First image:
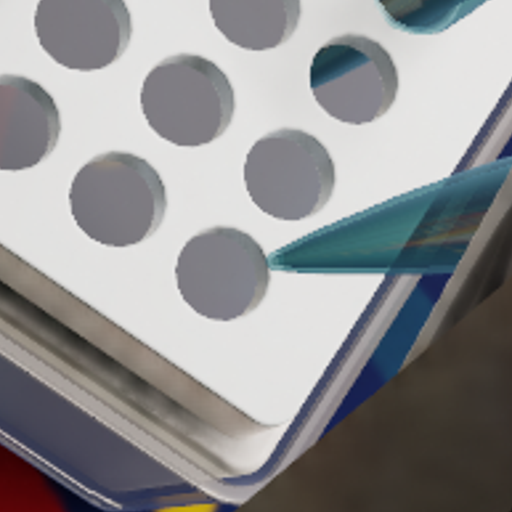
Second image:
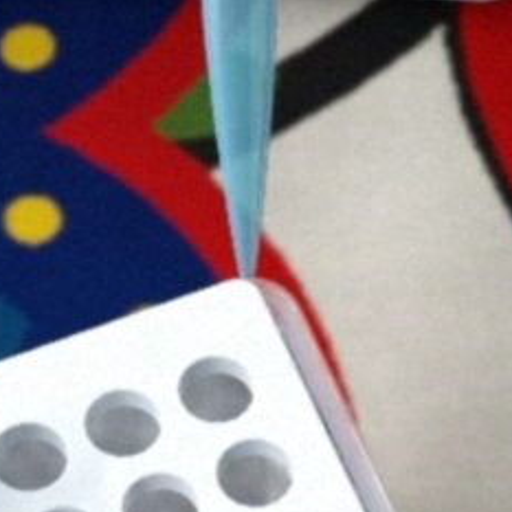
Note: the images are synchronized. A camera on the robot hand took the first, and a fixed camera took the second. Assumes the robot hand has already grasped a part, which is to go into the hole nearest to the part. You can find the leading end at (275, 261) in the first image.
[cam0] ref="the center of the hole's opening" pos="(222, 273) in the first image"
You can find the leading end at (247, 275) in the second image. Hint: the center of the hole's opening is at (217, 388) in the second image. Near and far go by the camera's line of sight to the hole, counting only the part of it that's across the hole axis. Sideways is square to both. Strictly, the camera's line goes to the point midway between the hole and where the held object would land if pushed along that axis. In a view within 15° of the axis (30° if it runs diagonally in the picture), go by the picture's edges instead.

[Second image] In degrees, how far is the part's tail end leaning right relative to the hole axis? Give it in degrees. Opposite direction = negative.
-1.0

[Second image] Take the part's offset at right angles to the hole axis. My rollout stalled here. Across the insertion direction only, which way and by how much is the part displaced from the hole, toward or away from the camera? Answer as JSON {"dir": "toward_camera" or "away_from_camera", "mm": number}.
{"dir": "away_from_camera", "mm": 0.7}

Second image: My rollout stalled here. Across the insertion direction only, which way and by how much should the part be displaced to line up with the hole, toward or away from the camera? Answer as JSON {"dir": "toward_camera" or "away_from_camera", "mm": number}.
{"dir": "toward_camera", "mm": 0.7}

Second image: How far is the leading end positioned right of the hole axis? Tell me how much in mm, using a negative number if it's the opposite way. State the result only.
3.1

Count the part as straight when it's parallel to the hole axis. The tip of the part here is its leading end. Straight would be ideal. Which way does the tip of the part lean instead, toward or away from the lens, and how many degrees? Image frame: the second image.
Toward the lens, 5.7°

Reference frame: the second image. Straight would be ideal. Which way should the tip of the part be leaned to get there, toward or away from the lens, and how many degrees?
Away from the lens, 5.7°
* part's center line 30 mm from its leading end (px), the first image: (442, 227)
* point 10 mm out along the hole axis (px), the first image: (256, 255)
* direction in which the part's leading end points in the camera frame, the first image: [-0.48, 0.09, 0.87]
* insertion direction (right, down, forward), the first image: [-0.42, 0.16, 0.90]
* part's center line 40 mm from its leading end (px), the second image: (240, 17)
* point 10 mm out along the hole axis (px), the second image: (216, 342)
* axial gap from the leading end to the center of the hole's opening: 22.5 mm
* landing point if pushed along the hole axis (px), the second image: (246, 382)
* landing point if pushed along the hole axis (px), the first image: (197, 300)

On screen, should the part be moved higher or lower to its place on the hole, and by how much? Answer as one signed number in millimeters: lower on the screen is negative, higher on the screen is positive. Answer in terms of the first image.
+1.0 mm

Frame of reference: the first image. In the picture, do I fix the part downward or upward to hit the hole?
Fix it upward in the picture.

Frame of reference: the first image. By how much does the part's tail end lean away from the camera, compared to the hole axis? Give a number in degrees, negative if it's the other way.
1.6
